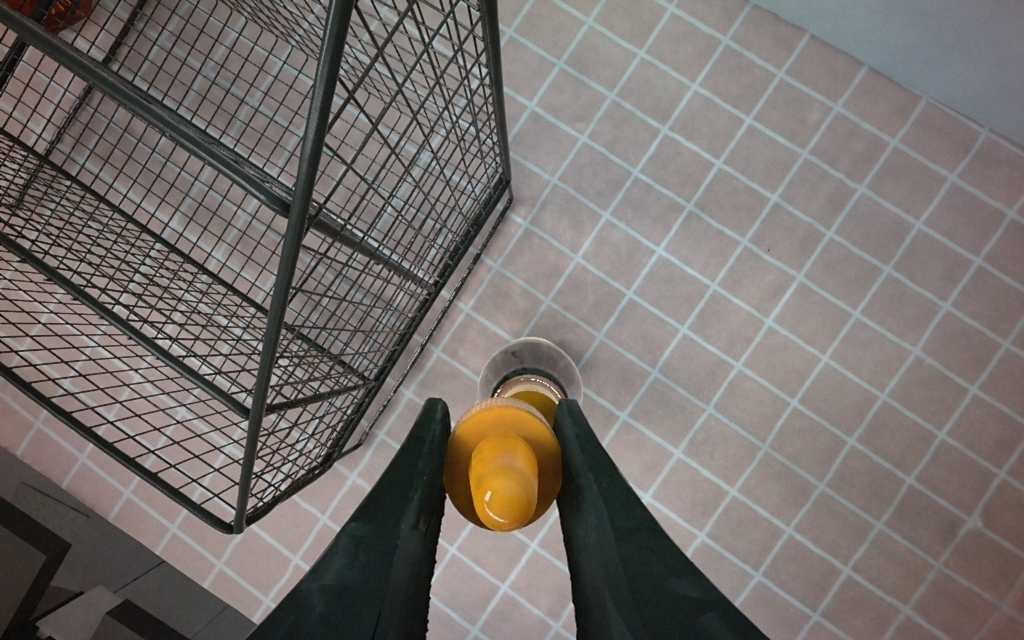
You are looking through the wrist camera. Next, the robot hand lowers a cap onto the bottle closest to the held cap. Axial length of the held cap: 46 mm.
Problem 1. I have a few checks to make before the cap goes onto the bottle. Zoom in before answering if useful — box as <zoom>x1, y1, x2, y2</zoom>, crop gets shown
<zoom>380, 350, 640, 610</zoom>
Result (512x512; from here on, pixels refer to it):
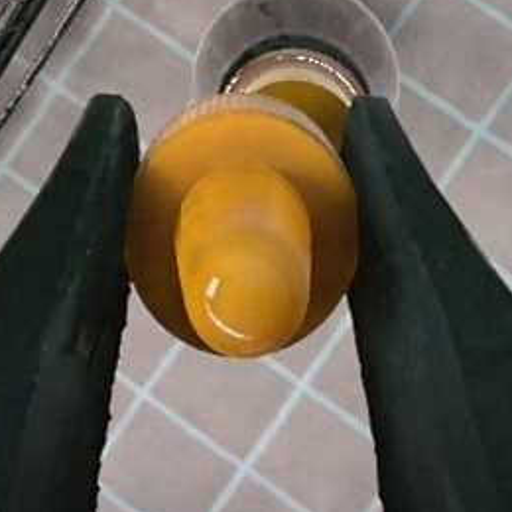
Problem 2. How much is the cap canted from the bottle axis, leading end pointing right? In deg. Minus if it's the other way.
-4
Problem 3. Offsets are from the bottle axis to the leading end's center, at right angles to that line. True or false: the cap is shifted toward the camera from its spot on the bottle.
False
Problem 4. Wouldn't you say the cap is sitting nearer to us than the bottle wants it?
No
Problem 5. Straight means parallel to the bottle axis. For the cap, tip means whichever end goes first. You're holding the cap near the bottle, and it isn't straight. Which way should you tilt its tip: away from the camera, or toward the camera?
toward
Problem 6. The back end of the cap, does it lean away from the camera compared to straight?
No
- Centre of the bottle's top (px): (292, 151)
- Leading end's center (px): (240, 199)
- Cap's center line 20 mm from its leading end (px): (241, 233)
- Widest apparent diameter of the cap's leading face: 220 px
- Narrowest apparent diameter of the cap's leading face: 211 px
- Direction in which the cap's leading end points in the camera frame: [-0.04, 0.14, 0.99]
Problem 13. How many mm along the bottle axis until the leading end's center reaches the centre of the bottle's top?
Unclear when looking along the axis: about 12 to 26 mm. A look from the side would help.
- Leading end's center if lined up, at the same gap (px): (291, 188)
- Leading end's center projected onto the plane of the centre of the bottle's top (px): (249, 161)
